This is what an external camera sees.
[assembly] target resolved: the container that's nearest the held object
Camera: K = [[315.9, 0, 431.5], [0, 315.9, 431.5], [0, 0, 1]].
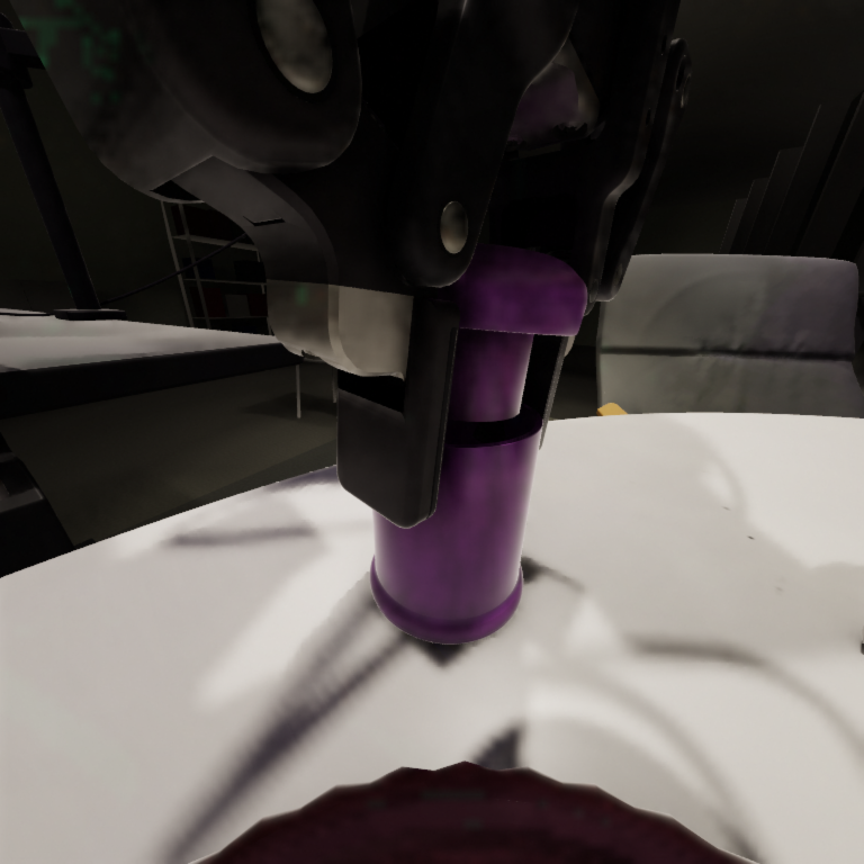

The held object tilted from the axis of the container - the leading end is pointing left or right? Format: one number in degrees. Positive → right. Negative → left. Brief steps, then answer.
Leading end at [457, 401]
30 mm back along its center line: [473, 260]
If it were straight, that would be at [465, 259]
The difference has a component of 9.0 px right
At about 4.92 px/mm, that's 9.0 / 4.92 = 1.8 mm
Its top leans asin(1.8 / 30) = 3° that way, so its leading end points left
Final answer: -3
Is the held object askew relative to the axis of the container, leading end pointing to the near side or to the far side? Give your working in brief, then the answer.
If it were straight, the held object would be seen about 73° from end-on
It's seen about 75° from end-on
Its top leans 75 - 73 = 2° to the far side, so its leading end points to the near side
Final answer: Near side
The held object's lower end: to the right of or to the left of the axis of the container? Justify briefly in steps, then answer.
Leading end at [457, 401], container at [453, 411]
Gap along the axis ≈ 3.1 mm
Pushed straight in, it lands at [456, 414]
Its miss has a component of 3.5 px right
Scale that way ≈ 4.08 px/mm
Offset = 3.5 / 4.08 = 0.9 mm
Final answer: Right
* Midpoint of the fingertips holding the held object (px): [453, 472]
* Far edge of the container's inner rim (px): [454, 390]
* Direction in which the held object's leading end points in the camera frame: [-0.08, 0.93, 0.35]
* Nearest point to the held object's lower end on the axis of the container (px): [454, 399]
